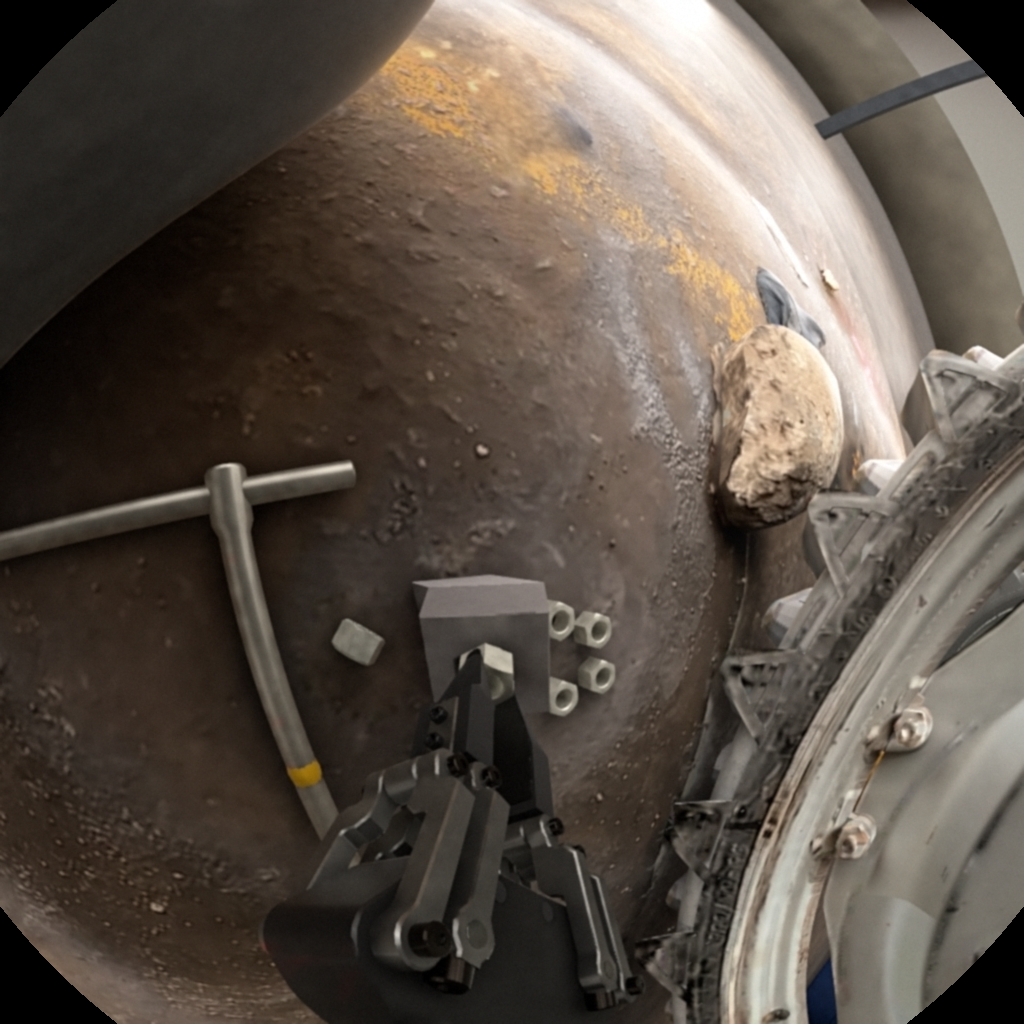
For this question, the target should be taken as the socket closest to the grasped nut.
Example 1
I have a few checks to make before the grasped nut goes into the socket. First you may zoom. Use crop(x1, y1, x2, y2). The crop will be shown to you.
crop(420, 600, 570, 750)
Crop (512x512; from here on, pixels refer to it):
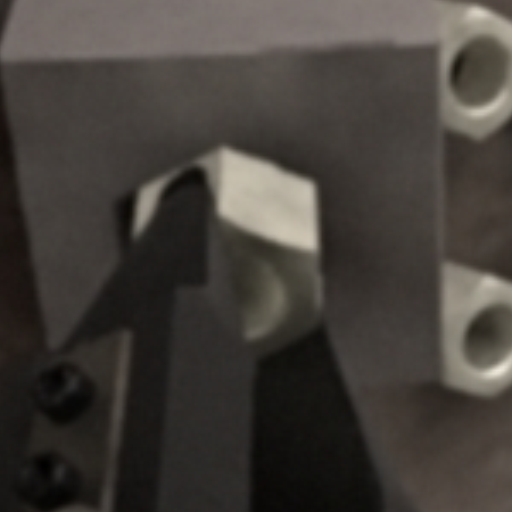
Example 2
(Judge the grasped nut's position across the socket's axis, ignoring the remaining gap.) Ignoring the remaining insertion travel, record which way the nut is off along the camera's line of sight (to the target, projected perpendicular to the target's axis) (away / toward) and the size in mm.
Toward, 8.0 mm
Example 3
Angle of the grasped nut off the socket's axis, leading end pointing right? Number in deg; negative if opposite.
0
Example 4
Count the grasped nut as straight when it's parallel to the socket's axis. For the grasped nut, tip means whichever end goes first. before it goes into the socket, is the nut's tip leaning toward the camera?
yes
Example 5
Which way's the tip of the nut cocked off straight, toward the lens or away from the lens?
Toward
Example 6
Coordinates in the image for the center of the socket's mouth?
x=208, y=240
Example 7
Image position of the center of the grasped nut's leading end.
x=231, y=217
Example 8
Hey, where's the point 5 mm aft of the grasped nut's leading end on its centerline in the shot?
x=229, y=244
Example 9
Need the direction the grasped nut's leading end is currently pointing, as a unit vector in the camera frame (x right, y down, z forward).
[-0.01, -0.35, 0.94]
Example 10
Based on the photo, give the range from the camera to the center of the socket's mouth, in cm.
18.7 cm
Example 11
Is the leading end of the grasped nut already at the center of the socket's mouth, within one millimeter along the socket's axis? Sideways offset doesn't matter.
No
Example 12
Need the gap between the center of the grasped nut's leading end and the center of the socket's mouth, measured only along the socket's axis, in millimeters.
5.5
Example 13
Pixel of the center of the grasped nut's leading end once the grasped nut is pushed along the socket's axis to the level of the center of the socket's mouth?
x=232, y=189
